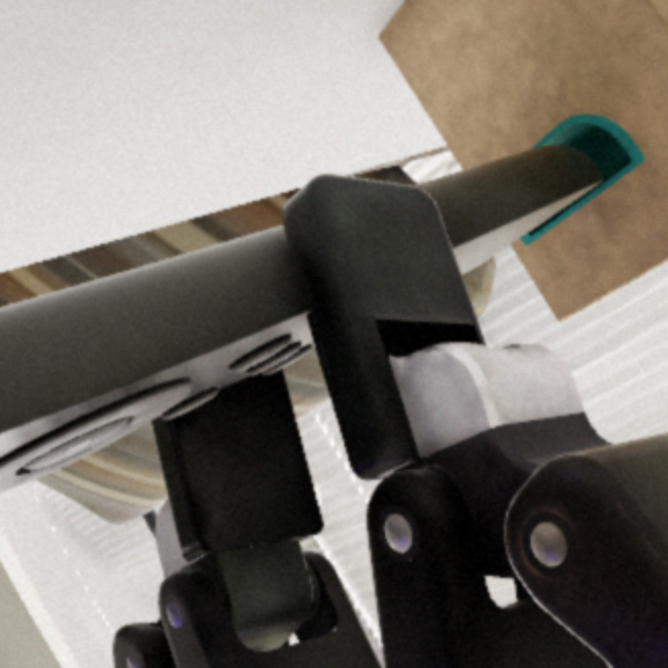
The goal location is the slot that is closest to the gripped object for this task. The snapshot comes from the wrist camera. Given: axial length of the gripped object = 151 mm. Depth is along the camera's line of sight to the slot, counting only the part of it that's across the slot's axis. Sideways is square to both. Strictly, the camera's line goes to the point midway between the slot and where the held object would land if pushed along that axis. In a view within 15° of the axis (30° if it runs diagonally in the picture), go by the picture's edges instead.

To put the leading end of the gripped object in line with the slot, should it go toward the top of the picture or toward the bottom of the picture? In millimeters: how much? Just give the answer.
up, 0.6 mm
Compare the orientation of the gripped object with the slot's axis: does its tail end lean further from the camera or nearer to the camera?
nearer
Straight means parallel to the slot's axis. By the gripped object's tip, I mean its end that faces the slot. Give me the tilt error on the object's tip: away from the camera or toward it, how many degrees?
Away from the camera, 18°
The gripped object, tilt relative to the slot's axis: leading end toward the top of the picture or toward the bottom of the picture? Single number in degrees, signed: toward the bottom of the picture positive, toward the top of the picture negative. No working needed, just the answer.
3
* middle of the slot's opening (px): [559, 174]
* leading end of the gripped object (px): [521, 198]
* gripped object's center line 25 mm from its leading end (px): [456, 223]
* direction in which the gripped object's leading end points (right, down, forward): [0.60, -0.14, 0.79]
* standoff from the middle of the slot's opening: 12.6 mm
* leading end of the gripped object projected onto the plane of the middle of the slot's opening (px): [559, 177]
